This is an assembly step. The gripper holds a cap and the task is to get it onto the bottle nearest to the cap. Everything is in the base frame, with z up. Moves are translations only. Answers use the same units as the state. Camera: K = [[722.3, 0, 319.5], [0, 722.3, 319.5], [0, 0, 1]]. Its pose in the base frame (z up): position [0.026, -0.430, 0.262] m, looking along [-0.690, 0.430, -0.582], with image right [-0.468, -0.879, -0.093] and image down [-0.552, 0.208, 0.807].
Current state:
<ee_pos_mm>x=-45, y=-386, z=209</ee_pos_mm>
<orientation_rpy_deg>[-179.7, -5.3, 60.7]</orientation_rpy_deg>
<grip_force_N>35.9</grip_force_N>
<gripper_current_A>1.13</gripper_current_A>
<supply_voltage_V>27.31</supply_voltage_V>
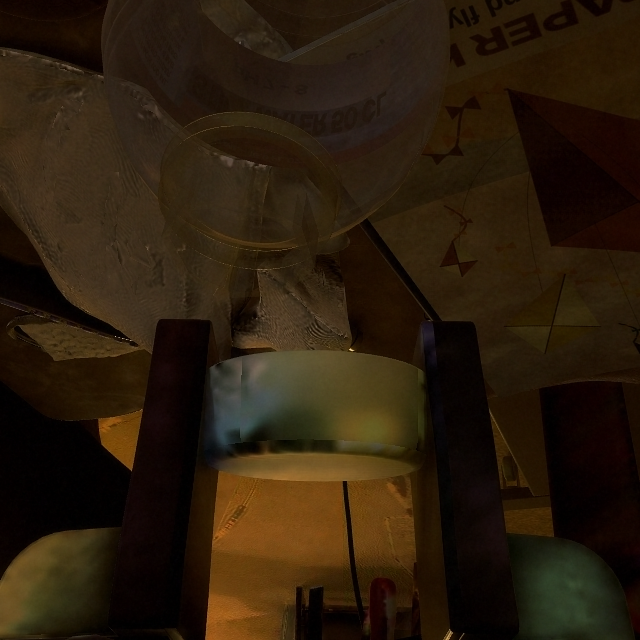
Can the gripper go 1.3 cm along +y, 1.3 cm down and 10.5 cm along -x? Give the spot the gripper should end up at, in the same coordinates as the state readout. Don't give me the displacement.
x=-150, y=-373, z=196
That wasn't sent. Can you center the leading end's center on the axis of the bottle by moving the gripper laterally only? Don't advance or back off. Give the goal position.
x=-42, y=-371, z=209
